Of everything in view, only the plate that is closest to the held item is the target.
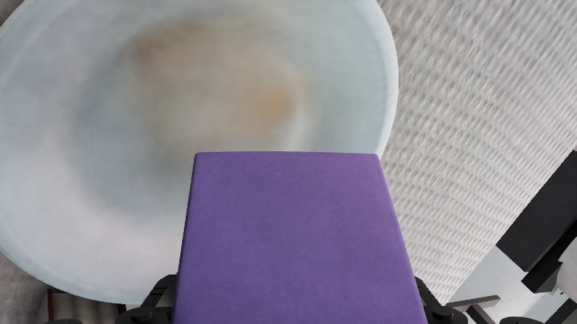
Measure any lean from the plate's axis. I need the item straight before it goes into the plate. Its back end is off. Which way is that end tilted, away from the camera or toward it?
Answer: Away from the camera.

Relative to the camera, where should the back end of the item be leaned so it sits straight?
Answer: Toward the camera

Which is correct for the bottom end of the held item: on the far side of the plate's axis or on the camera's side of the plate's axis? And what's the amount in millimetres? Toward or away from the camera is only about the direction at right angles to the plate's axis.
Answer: 17.2 mm to the far side

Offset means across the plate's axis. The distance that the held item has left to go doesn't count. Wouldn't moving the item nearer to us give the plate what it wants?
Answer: Yes

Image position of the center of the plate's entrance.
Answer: (218, 164)

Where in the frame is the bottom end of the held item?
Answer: (283, 204)

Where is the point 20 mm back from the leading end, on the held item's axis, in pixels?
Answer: (284, 249)

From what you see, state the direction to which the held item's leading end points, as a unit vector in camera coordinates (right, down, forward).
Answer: [-0.03, -0.78, 0.63]

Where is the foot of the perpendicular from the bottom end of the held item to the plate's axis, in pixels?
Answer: (236, 198)

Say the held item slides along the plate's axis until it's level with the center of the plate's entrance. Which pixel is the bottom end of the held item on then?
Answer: (262, 173)
